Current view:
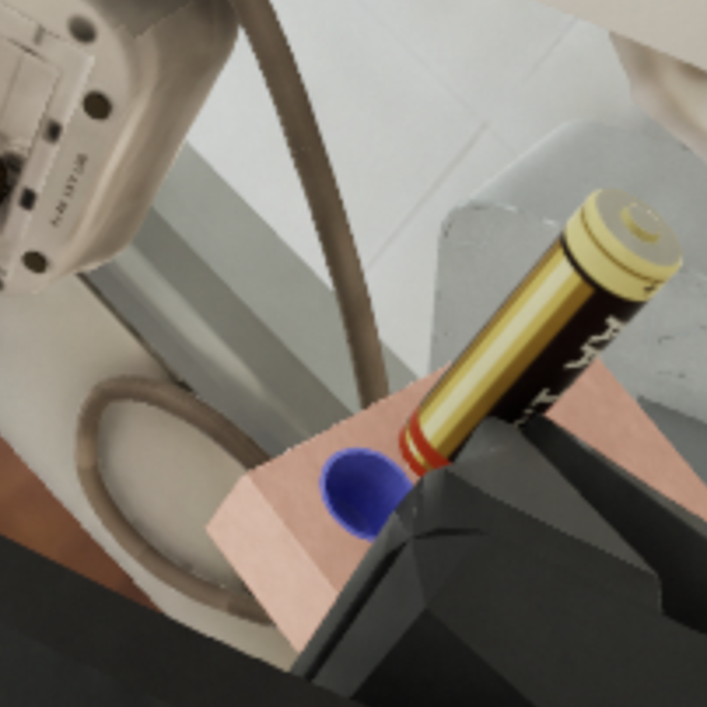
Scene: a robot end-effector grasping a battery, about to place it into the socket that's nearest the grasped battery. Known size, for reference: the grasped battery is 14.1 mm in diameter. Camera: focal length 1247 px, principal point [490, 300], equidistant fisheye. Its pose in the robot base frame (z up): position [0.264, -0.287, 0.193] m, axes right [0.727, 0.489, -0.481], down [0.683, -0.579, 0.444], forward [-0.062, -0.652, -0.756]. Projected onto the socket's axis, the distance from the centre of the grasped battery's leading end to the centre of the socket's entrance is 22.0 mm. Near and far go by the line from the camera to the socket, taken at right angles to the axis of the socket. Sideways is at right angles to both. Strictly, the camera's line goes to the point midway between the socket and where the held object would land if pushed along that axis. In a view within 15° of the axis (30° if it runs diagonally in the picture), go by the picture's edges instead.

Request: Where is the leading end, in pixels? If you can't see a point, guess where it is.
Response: [438, 457]
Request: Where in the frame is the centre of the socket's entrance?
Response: [369, 494]
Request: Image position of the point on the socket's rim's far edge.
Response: [394, 467]
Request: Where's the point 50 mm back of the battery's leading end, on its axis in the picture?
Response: [644, 219]
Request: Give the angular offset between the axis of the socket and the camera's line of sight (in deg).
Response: 39°
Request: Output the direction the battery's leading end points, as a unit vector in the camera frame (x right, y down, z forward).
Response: [-0.53, 0.65, 0.55]
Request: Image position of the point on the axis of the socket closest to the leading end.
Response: [432, 423]
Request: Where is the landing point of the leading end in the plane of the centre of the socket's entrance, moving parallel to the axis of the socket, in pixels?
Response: [373, 525]
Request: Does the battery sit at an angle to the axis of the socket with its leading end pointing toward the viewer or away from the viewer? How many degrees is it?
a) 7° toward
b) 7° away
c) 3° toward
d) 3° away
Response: a
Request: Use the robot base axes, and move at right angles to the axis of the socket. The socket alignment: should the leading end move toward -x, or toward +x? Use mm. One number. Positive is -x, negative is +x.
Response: 4.0
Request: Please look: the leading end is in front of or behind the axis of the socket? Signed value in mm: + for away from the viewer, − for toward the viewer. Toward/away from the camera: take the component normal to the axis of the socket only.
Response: -4.1
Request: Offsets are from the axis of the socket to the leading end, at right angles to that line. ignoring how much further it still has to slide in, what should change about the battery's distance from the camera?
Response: make it farther
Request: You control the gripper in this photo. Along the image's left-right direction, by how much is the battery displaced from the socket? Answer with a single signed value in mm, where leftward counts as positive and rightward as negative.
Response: -3.9 mm
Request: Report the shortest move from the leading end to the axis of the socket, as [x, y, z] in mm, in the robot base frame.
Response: [-4.0, 0.0, -4.0]
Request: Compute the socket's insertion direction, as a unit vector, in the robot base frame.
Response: [0.00, -1.00, 0.00]
